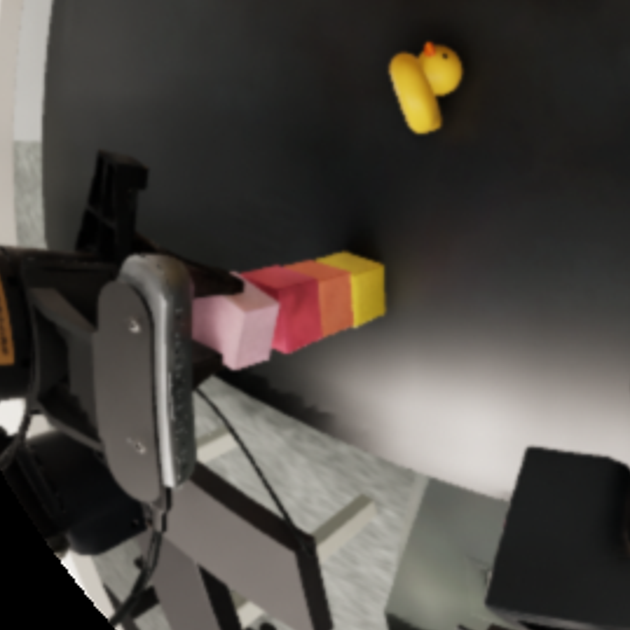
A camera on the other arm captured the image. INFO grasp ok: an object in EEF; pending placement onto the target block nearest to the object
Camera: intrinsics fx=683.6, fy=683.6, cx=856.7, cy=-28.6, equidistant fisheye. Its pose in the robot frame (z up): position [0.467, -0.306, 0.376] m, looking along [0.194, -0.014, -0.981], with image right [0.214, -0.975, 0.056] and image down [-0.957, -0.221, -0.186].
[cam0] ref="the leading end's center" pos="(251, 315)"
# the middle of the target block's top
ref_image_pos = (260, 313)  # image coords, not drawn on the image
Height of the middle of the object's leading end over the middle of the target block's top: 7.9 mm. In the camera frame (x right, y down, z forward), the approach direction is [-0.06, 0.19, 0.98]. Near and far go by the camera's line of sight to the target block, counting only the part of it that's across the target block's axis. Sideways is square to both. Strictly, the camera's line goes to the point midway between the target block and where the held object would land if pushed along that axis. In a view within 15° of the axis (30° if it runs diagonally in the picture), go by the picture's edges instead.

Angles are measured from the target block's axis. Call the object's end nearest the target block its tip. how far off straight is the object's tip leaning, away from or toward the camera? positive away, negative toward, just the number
+11°
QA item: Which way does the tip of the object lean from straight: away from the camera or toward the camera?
The tip leans 11° away from the camera.
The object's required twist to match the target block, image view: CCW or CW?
CCW
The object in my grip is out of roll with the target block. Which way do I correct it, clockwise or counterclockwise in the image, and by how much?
Counterclockwise, by 16°.
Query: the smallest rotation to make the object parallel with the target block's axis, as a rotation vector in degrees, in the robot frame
[-8, -8, 0]
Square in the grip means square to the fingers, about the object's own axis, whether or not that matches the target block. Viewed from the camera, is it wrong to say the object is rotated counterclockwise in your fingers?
Yes
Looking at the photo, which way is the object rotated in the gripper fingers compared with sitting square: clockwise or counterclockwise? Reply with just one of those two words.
clockwise
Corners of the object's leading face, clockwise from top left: (234, 270), (281, 303), (269, 359), (222, 326)
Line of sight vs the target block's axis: 50 degrees
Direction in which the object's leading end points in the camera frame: [-0.21, 0.29, 0.93]
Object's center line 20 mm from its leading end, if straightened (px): (226, 323)
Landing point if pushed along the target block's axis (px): (260, 312)
